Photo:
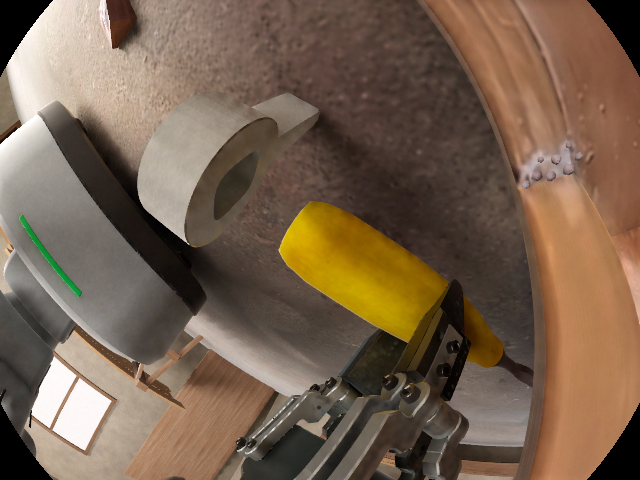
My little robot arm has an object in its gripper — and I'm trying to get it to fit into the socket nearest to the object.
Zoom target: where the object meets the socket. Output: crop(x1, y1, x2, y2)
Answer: crop(160, 70, 490, 400)
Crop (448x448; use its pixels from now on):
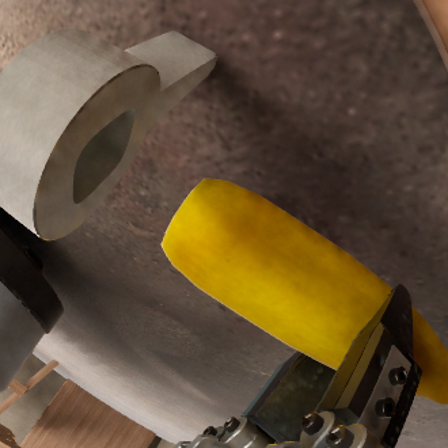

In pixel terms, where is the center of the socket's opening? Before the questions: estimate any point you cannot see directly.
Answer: (104, 156)

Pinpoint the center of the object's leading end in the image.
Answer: (179, 210)

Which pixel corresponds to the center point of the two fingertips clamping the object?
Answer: (374, 303)

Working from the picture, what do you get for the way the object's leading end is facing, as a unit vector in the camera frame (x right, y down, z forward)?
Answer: [-0.84, -0.54, -0.06]

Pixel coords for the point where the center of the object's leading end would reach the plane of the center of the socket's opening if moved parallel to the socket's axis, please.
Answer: (101, 159)

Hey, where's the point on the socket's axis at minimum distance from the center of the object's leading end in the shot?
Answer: (181, 207)

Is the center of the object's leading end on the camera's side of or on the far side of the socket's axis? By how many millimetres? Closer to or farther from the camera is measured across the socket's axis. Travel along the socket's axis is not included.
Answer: Camera's side, 0.3 mm

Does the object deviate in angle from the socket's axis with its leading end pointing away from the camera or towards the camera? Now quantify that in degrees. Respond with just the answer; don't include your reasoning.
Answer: 0°
